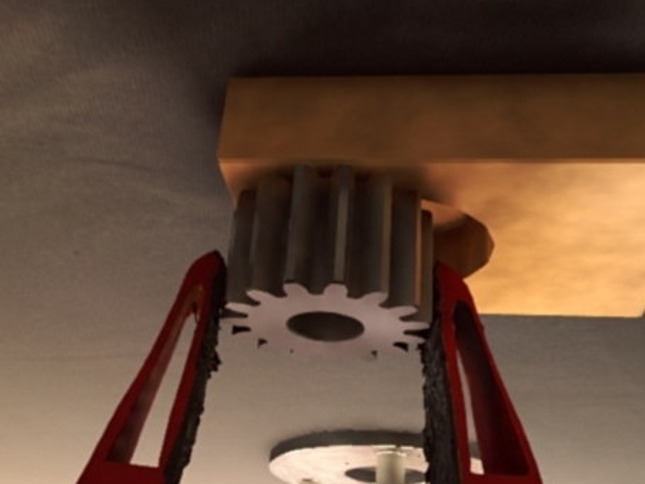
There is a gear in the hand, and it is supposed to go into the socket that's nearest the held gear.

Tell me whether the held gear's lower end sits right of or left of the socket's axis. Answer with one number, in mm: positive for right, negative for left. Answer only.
-14.4

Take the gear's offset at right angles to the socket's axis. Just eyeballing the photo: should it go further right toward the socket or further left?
It should go further right.

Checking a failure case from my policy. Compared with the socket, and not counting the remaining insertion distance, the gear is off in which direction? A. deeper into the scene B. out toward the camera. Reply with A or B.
B

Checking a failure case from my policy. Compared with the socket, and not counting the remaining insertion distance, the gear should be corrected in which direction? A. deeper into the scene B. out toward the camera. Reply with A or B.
A

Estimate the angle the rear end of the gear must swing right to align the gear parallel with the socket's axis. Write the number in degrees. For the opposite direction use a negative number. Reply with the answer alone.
0

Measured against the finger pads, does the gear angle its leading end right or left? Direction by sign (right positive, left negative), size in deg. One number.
0
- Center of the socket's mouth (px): (396, 248)
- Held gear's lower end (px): (333, 217)
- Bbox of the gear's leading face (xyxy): [234, 162, 432, 262]
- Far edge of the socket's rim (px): (391, 289)
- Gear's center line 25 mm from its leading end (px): (325, 325)
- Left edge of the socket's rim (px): (300, 243)
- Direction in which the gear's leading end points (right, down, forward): [0.06, -0.89, 0.45]

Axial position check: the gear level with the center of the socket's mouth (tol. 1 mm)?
Yes
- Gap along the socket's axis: 0.6 mm
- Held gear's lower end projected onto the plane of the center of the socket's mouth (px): (333, 215)
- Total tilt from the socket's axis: 0 degrees
